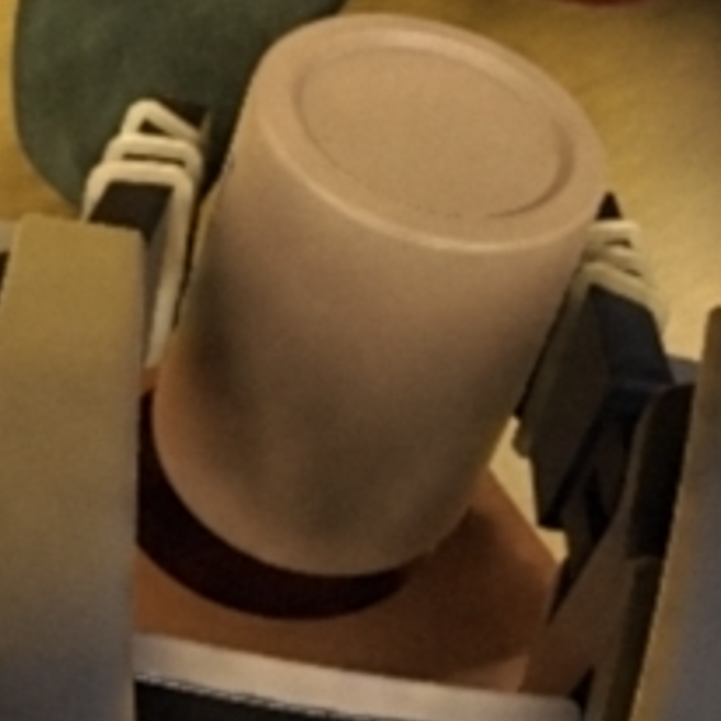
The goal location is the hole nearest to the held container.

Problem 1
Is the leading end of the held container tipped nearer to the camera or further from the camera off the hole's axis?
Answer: Further

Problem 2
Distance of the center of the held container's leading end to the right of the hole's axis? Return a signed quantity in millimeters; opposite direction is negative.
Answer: 3

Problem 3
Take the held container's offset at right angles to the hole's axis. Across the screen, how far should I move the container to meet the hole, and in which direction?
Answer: 3 mm to the left

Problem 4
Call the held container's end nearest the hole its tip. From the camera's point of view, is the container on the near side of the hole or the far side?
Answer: The far side.

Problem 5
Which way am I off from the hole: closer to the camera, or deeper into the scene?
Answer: Deeper into the scene.

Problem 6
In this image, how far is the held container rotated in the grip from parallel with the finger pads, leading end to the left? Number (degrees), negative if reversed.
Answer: 1.9
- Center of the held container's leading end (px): [321, 425]
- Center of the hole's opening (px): [277, 478]
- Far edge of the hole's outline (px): [314, 373]
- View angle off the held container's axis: 36.2°
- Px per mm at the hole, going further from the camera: 5.4
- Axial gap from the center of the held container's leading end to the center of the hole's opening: 8 mm
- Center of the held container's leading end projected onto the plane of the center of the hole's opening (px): [308, 461]
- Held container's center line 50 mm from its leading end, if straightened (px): [429, 101]
